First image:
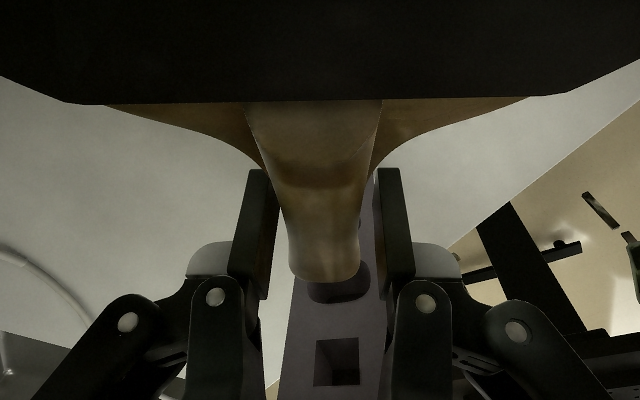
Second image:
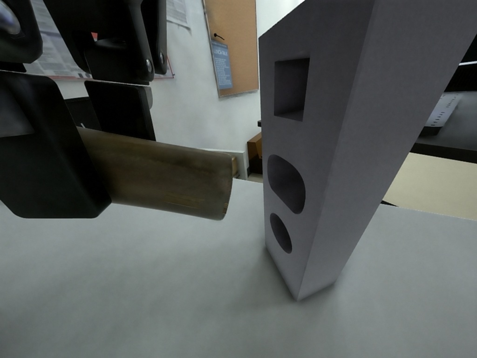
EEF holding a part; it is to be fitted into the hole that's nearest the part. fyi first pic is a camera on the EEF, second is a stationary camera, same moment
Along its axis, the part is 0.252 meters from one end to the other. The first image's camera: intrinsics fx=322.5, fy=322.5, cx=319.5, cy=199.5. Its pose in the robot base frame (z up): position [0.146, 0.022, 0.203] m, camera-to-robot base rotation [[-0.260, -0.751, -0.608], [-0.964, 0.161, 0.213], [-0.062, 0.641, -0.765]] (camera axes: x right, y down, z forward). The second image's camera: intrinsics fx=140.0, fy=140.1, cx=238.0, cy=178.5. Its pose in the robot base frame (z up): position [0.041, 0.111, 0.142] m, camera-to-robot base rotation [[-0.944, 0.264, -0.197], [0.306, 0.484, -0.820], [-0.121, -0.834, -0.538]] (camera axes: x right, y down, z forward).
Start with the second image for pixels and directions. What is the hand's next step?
Tilt the part's rear end 24.6° toward the bottom of the picture, pivoting on its leading end. Shift the part 7 mm toward the bottom of the picture and 5 mm to the far side. Then push it straight in.
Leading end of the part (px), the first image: (324, 255)
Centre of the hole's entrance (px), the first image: (338, 279)
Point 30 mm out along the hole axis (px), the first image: (324, 243)
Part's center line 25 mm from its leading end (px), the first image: (322, 234)
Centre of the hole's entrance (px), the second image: (282, 182)
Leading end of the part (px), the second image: (228, 185)
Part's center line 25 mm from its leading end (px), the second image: (173, 176)
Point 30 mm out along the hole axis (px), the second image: (230, 198)
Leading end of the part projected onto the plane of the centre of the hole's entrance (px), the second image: (282, 169)
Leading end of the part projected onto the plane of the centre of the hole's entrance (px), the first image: (338, 292)
